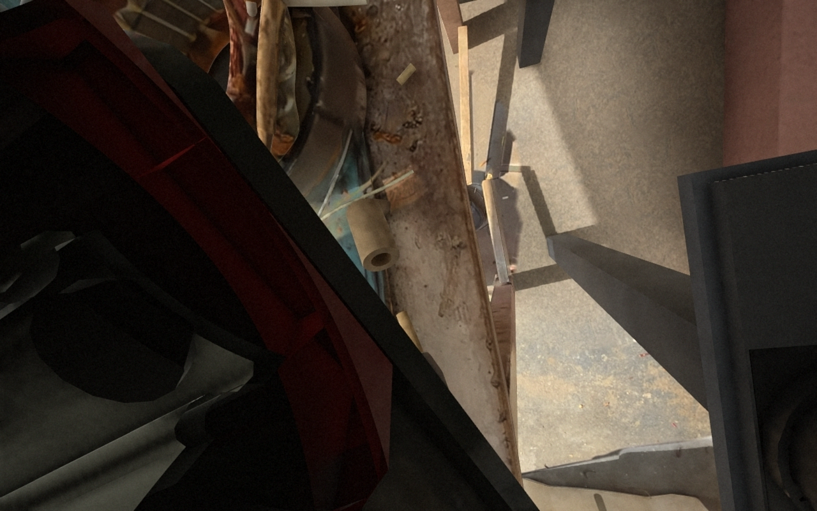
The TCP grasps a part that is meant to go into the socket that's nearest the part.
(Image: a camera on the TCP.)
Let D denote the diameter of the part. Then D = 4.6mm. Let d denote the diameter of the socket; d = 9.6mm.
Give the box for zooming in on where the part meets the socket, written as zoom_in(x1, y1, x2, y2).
zoom_in(280, 210, 430, 360)
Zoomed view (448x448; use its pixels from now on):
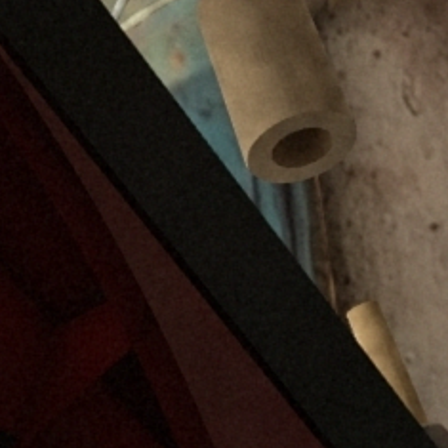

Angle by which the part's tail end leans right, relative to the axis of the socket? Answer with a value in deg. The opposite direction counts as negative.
2

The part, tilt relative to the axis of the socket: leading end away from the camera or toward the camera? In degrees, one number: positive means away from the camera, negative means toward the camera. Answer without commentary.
-7

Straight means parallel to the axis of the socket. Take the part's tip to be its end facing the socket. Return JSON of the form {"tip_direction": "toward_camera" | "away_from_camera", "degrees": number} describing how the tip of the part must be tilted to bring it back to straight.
{"tip_direction": "away_from_camera", "degrees": 7}

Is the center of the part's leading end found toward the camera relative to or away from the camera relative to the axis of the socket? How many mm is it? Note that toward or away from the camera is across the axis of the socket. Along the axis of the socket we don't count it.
0 mm
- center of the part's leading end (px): [363, 308]
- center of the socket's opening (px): [302, 148]
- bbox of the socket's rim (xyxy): [271, 127, 333, 168]
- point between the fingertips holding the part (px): [393, 428]
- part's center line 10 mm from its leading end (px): [391, 378]
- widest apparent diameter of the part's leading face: 34 px
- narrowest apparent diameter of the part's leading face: 10 px
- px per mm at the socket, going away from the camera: 3.8
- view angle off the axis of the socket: 56 degrees
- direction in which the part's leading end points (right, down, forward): [-0.37, -0.82, 0.43]
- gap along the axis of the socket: 27 mm
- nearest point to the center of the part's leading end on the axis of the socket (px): [362, 308]
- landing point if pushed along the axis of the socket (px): [302, 147]
